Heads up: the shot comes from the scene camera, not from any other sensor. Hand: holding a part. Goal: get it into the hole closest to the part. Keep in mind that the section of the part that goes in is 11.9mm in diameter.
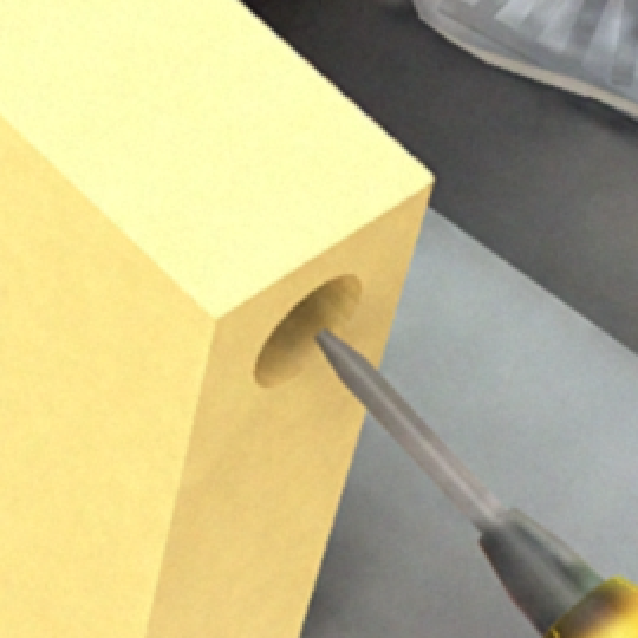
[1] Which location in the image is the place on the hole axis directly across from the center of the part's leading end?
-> x=317, y=340
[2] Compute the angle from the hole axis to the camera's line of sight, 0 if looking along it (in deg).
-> 69°
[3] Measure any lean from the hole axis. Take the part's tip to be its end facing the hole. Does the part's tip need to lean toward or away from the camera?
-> It needs to lean away from the camera.
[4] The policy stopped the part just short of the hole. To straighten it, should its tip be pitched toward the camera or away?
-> Its tip should be pitched away from the camera.
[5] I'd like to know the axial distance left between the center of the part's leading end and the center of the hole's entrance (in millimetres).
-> 1 mm
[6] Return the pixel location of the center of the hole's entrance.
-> x=308, y=331
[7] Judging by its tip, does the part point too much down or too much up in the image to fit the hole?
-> up
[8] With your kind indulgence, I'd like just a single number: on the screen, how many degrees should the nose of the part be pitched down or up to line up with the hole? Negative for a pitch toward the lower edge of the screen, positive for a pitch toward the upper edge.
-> -4°
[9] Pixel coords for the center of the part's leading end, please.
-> x=320, y=333
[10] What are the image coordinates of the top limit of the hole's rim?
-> x=358, y=277
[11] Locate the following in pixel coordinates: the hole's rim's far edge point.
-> x=327, y=349
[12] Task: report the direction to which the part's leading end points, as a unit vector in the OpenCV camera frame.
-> [-0.64, -0.71, 0.30]
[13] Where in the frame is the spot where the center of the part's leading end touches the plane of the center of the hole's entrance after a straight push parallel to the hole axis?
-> x=311, y=324
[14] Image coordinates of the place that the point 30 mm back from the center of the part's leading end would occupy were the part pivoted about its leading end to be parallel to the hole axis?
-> x=533, y=534
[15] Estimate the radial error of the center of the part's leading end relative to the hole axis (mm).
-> 1 mm
